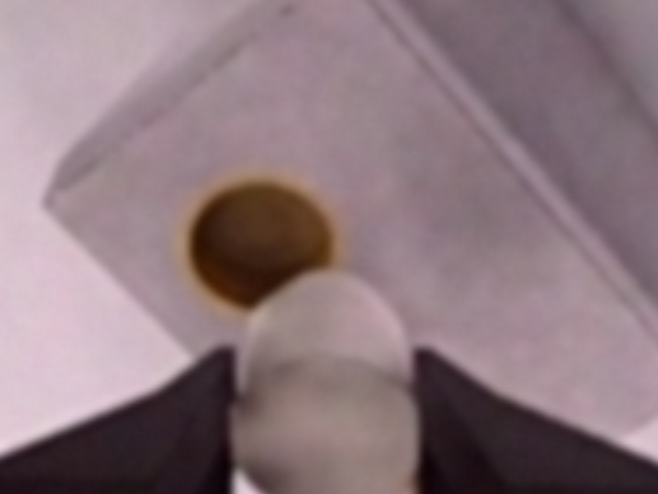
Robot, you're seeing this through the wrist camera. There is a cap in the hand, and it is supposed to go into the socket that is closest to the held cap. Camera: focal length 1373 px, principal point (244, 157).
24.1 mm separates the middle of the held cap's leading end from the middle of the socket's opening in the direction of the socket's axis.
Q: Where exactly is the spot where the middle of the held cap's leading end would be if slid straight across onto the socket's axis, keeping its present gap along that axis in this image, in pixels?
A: (254, 320)
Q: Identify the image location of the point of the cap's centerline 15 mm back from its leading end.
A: (325, 393)
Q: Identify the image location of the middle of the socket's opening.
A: (260, 248)
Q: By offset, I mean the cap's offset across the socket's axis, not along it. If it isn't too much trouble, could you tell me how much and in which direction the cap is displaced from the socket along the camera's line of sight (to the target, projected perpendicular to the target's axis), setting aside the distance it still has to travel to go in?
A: 3 mm away from the camera
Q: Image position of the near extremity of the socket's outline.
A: (262, 181)
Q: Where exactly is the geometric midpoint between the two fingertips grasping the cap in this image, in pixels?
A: (324, 384)
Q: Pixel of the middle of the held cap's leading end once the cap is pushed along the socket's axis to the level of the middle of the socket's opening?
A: (324, 266)
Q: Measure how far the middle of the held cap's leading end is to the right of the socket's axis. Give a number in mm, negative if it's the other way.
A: +11
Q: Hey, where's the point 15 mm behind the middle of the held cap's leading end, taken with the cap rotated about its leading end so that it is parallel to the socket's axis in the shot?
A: (325, 394)
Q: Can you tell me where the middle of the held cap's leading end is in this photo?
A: (325, 340)
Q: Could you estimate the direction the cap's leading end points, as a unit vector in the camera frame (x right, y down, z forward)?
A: [0.05, -0.39, 0.92]
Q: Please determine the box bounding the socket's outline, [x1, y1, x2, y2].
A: [188, 182, 333, 311]
